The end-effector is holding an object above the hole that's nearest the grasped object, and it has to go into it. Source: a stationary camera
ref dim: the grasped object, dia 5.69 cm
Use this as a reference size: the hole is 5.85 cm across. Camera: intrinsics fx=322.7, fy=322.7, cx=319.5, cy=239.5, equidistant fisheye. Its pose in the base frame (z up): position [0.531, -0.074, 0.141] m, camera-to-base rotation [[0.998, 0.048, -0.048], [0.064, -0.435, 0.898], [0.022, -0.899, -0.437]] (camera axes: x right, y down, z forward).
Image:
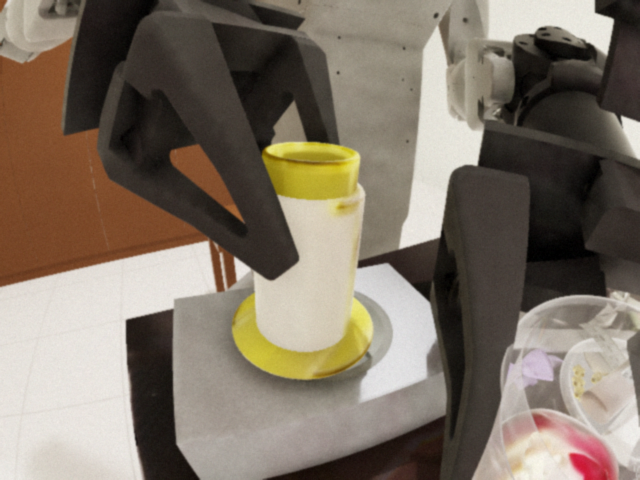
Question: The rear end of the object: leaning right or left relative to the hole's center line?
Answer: Right

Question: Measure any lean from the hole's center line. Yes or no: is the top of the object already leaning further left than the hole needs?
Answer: no

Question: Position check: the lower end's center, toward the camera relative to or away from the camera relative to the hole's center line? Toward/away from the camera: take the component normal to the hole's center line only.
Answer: Toward

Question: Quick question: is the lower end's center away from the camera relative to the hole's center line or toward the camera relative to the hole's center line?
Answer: Toward

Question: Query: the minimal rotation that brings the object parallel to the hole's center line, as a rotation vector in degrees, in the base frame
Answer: [-1, -3, 0]

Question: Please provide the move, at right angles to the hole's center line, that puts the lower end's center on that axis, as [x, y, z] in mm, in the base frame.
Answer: [5.9, 12.0, 0.0]

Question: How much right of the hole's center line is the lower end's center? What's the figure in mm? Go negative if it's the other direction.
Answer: -7

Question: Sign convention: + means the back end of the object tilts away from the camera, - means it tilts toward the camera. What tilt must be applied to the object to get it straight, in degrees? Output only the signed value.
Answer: +2
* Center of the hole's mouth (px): (318, 324)
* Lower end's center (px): (302, 324)
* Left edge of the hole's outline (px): (254, 323)
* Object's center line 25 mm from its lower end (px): (305, 273)
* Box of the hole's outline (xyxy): [253, 288, 383, 373]
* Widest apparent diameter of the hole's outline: 130 px
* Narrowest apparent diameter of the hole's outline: 85 px
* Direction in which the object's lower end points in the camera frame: [-0.07, 0.89, 0.46]
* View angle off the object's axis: 47°
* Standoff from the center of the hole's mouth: 10 mm
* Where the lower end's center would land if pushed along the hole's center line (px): (303, 342)
